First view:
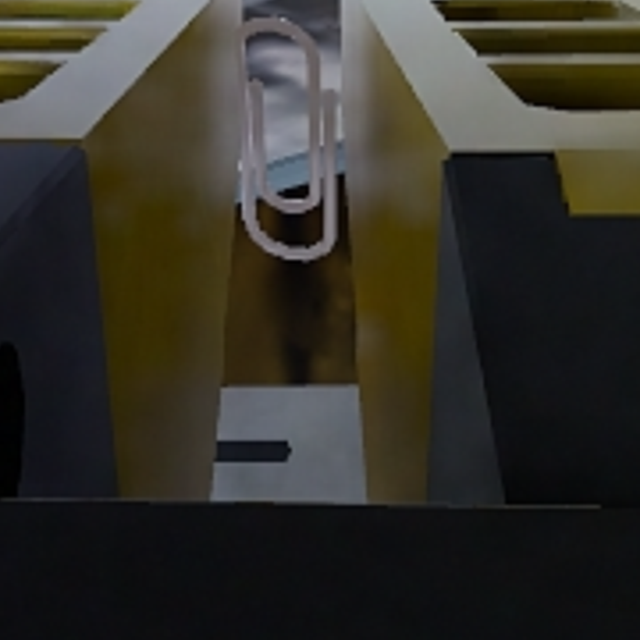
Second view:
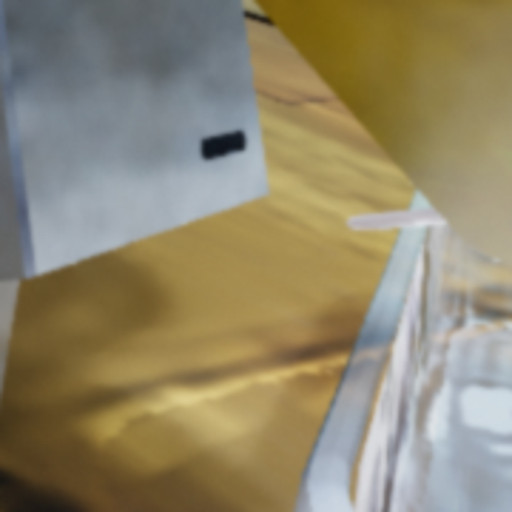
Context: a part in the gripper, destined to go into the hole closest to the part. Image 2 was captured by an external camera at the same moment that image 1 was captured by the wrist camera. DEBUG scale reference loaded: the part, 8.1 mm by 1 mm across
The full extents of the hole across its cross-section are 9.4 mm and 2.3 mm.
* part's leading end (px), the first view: (290, 257)
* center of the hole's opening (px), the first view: (240, 451)
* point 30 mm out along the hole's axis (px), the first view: (192, 245)
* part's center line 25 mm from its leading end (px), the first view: (283, 56)
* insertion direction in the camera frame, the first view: [0.13, 0.71, 0.70]
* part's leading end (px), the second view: (352, 224)
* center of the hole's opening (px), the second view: (224, 144)
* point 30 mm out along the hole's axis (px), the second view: (483, 113)
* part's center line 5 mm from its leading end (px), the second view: (397, 220)
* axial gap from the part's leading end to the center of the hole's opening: 17.0 mm
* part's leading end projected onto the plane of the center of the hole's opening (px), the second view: (205, 236)
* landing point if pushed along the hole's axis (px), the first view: (307, 368)
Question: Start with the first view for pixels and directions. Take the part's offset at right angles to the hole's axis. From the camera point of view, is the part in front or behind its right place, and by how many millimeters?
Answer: Behind, 7.3 mm
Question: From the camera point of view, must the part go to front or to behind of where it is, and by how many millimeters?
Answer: To front, 7.3 mm
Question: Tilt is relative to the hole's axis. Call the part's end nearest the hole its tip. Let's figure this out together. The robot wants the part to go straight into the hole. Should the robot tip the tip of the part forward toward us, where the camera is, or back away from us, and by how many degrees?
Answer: Forward toward us, 2 degrees.
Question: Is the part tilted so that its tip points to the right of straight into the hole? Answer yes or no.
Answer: no
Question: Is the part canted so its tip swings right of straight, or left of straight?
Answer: Left
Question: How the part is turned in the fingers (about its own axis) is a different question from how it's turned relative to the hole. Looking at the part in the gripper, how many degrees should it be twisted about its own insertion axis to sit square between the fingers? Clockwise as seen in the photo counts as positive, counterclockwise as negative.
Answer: -14°
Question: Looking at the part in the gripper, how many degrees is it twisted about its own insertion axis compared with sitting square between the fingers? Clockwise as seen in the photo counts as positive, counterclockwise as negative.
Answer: 14°
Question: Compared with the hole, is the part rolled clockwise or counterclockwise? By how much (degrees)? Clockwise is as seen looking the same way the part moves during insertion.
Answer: clockwise, 13 deg
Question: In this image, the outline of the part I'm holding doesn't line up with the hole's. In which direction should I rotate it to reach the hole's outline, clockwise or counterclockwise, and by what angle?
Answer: Counterclockwise, 13°.
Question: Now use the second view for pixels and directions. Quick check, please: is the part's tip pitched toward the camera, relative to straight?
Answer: No
